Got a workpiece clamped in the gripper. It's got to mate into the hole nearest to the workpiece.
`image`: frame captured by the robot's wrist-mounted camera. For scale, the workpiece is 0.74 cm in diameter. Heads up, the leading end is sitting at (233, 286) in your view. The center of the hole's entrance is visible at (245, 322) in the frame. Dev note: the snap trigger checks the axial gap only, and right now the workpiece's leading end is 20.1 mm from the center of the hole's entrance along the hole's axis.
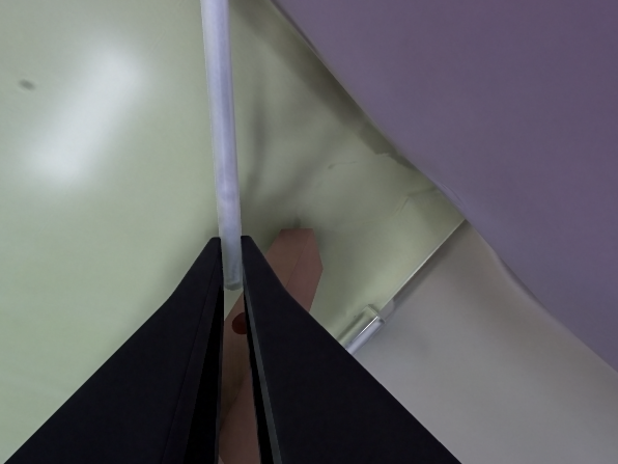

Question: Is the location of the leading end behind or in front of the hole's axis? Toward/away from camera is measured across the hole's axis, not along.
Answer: in front
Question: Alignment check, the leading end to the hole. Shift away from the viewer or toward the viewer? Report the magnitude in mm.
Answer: 4.0 mm away
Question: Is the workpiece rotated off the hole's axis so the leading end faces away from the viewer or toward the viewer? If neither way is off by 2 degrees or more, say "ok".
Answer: ok
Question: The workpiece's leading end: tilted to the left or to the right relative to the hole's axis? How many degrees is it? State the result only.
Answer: 16 degrees left
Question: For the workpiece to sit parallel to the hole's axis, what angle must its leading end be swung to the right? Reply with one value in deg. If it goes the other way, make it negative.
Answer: 16
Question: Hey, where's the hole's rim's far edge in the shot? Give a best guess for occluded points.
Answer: (241, 312)
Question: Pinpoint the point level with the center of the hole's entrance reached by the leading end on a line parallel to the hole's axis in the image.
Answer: (250, 328)
